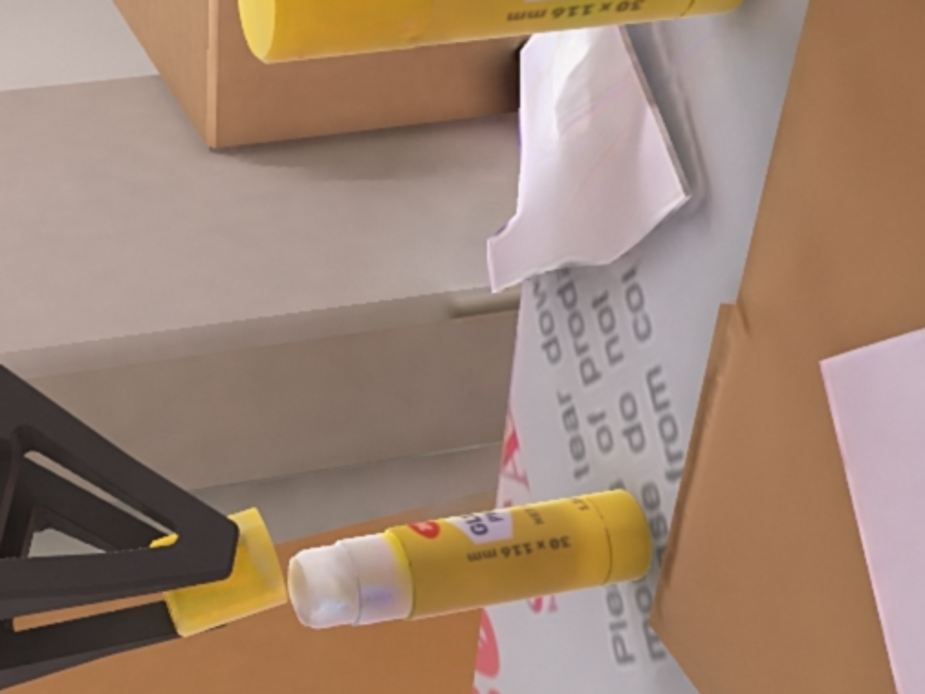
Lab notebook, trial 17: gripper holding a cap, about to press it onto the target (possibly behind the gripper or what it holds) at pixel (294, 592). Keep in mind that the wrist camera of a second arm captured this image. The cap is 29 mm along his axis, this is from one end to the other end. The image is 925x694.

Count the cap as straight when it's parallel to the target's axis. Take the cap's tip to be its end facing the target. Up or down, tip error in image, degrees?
Up 8.7°

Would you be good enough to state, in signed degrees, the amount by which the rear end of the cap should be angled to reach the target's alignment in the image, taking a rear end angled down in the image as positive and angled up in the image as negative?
-8.7°

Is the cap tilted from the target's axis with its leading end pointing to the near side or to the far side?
near side

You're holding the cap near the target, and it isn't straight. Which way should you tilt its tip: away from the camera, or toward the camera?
away
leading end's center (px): (270, 554)
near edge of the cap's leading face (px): (276, 554)
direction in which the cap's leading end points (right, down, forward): [0.95, -0.30, 0.10]
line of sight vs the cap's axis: 83.4 degrees
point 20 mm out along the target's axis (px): (220, 605)
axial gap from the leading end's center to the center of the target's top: 5.1 mm
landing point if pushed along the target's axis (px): (288, 551)
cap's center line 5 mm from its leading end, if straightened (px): (251, 557)
